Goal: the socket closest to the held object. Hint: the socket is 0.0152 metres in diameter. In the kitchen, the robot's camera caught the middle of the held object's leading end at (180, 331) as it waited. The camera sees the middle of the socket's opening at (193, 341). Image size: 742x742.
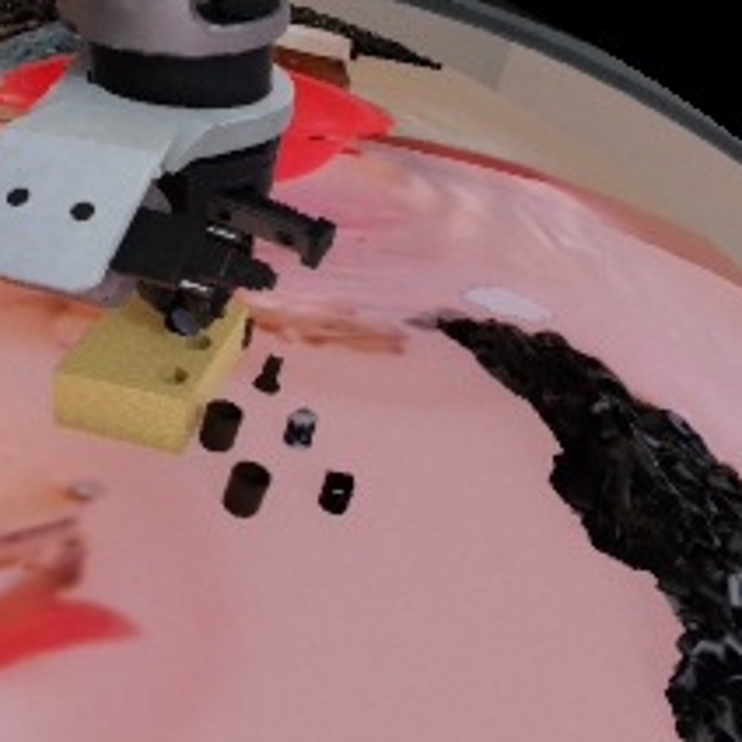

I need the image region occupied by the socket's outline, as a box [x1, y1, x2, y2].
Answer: [174, 332, 211, 350]
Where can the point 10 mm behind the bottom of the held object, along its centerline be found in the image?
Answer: (186, 312)
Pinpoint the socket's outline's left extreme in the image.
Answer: (173, 338)
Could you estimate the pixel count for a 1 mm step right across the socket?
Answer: 2.5
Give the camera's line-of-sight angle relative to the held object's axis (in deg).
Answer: 66
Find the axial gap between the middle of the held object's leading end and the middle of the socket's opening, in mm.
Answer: 6.4
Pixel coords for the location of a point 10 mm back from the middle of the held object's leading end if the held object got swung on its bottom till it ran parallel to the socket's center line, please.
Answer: (182, 312)
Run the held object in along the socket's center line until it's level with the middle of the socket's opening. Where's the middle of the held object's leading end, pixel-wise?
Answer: (179, 343)
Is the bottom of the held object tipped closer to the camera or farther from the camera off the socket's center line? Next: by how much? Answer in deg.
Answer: Can't tell exactly from this view: somewhere between 27° closer and 4° farther. I'd look again from closer, or from another side.
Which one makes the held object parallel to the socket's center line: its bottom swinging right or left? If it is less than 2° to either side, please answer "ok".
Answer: Right
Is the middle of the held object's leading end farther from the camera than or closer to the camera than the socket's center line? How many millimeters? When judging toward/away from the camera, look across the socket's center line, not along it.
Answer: Unclear from this view: probably between 13.0 mm closer and 0.0 mm. I'd look again from closer, or from another side.
